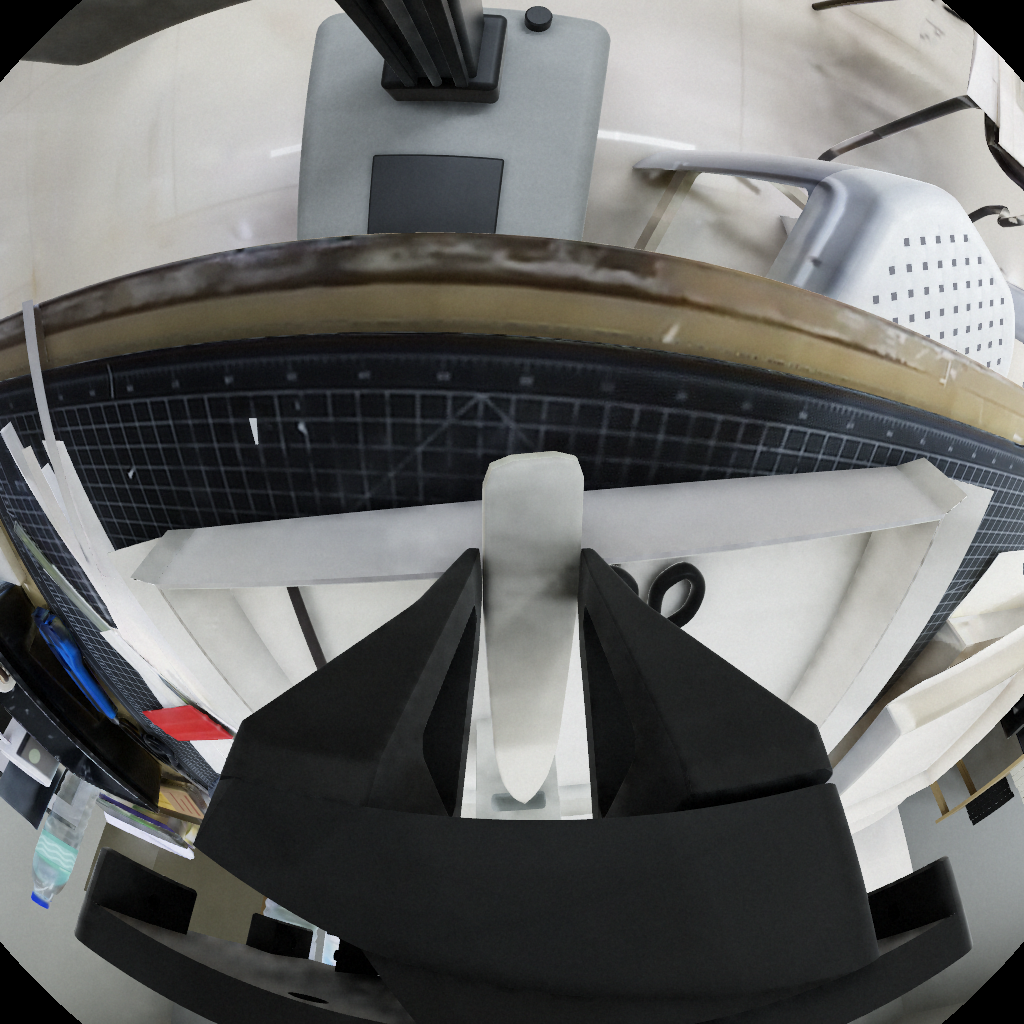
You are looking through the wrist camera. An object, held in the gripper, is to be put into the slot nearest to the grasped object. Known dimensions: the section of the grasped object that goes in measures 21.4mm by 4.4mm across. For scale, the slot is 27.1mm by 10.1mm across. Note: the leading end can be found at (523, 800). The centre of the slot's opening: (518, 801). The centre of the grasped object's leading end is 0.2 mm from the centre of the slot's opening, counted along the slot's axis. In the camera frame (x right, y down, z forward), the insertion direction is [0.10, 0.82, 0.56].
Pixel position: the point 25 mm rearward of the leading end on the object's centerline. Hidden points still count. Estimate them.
(524, 781)
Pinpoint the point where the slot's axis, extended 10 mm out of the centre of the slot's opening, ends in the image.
(516, 794)
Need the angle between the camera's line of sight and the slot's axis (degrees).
20°
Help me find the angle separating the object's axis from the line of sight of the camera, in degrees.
21°
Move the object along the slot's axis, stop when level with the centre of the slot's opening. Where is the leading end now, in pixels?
(523, 800)
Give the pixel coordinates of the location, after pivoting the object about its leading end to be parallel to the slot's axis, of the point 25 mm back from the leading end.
(519, 783)
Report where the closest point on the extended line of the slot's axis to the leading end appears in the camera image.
(518, 801)
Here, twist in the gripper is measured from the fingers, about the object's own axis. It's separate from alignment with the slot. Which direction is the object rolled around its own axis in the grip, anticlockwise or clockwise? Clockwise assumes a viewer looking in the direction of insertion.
anticlockwise
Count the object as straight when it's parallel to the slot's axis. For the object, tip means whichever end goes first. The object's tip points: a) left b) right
a
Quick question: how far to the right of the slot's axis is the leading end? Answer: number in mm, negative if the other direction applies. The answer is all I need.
2.6
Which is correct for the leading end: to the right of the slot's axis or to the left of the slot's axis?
right
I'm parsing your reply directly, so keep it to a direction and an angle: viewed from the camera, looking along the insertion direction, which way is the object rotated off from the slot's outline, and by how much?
counterclockwise 9°
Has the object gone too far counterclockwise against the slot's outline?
Yes
